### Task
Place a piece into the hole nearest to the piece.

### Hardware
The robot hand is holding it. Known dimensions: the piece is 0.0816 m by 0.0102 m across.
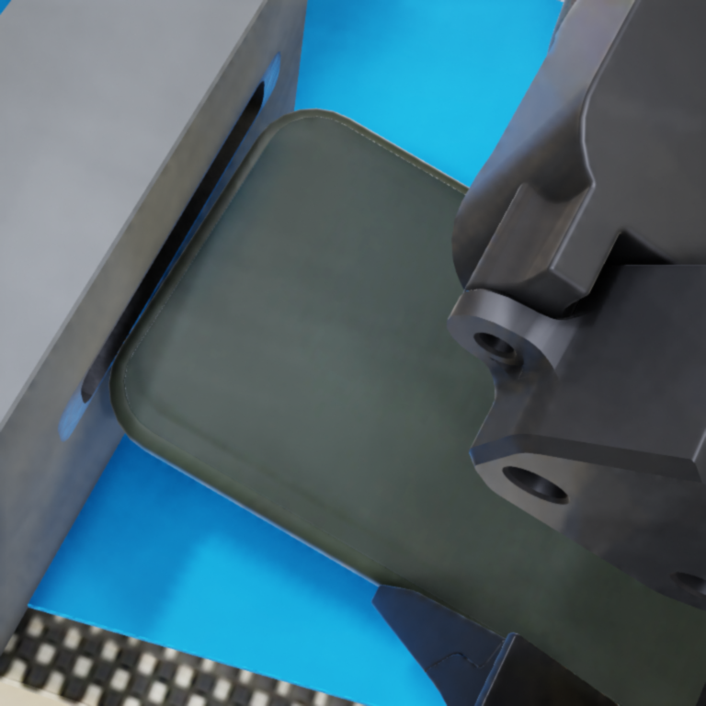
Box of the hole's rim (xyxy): [83, 84, 264, 402]
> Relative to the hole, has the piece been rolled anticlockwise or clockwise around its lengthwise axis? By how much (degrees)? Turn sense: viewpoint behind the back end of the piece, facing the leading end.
Anticlockwise, 10°
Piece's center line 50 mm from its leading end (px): (402, 366)
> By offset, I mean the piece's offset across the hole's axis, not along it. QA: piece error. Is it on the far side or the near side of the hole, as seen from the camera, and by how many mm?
Near side, 2.7 mm
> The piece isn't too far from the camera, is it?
No, it isn't.
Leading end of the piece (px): (190, 243)
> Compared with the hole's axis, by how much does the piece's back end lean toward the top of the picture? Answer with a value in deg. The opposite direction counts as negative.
-7
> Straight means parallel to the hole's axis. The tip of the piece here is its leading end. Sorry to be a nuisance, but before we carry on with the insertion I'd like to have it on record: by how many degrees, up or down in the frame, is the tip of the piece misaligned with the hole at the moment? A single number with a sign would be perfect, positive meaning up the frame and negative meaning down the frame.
+7°
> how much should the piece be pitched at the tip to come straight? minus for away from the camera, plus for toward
-3°
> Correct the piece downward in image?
No
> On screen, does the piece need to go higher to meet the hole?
Yes
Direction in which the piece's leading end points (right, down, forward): [-0.86, -0.50, 0.00]
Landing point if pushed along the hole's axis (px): (174, 236)
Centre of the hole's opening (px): (179, 232)
